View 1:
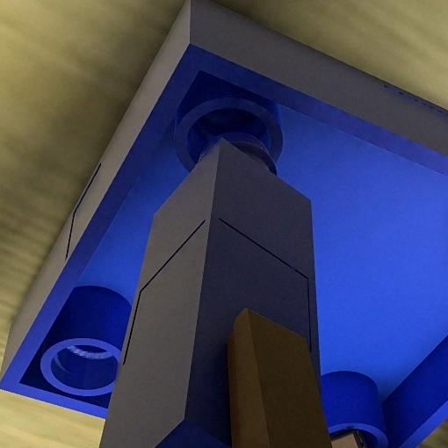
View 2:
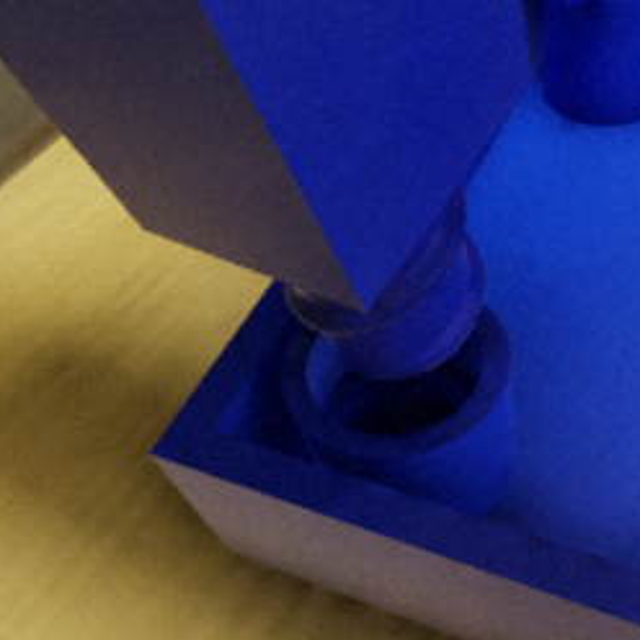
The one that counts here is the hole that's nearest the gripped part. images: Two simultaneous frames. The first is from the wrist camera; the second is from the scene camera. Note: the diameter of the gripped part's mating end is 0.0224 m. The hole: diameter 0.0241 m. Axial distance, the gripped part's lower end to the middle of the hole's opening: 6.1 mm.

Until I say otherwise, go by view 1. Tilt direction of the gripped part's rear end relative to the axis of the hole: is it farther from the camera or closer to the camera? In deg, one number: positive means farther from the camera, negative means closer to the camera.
-9
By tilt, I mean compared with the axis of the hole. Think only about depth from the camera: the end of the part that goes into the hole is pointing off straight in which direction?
Away from the camera
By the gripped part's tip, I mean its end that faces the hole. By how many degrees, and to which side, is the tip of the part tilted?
4° to the right
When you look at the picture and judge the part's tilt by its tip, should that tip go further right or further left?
The tip should go further left.
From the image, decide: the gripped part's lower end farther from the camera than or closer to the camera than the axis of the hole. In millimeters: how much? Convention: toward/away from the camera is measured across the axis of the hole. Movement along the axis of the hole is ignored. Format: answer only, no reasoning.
2.4 mm farther
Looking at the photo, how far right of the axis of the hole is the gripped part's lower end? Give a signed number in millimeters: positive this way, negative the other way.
+1.7
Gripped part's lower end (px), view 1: (235, 162)
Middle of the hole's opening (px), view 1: (228, 143)
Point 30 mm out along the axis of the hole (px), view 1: (231, 210)
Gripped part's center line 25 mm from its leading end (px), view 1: (231, 207)
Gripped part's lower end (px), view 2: (404, 317)
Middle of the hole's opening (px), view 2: (394, 361)
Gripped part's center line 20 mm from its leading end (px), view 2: (349, 197)
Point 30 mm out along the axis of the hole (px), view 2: (348, 163)
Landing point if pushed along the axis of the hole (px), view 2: (411, 349)
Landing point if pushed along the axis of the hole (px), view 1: (234, 149)
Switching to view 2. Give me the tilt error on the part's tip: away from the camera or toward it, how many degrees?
Away from the camera, 3°
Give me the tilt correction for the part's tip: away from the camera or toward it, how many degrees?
Toward the camera, 3°
